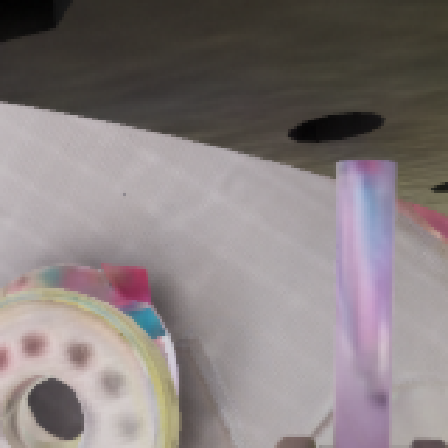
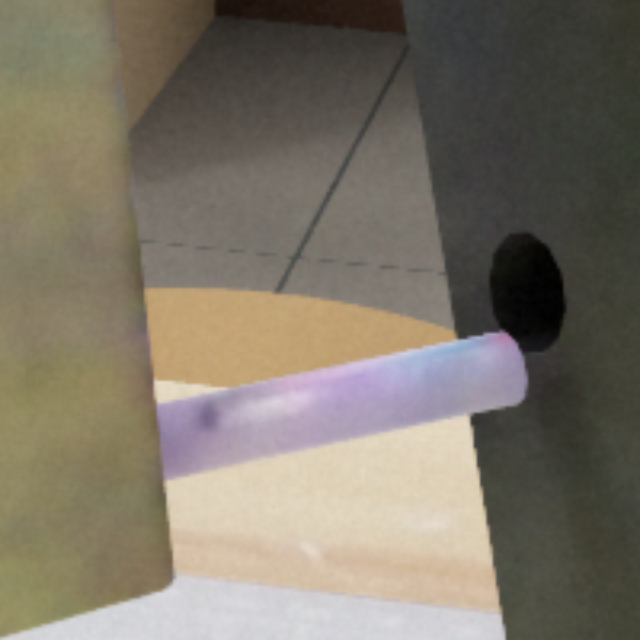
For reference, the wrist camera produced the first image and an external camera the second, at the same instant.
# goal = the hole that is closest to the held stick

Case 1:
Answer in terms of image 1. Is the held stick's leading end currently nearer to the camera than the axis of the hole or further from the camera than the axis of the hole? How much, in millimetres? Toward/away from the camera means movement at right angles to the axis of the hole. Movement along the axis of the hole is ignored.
4.4 mm further
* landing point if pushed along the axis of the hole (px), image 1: (362, 135)
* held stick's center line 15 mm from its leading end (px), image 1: (364, 307)
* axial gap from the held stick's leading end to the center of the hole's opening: 2.8 mm
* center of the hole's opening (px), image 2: (526, 293)
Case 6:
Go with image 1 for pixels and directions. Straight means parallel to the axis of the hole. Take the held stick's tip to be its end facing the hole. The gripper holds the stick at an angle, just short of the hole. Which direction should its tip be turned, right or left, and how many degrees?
Left, 9 degrees
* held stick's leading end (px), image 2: (510, 367)
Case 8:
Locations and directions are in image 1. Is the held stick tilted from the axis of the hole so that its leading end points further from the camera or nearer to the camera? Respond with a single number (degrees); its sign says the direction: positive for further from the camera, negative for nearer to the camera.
-5
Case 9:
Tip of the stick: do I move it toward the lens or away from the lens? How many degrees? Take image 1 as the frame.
Away from the lens, 5°
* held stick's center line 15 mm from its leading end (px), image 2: (319, 409)
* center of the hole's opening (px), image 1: (336, 127)
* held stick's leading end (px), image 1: (366, 161)
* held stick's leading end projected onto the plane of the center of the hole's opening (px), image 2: (541, 360)
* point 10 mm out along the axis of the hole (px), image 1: (351, 227)
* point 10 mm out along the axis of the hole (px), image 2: (412, 316)
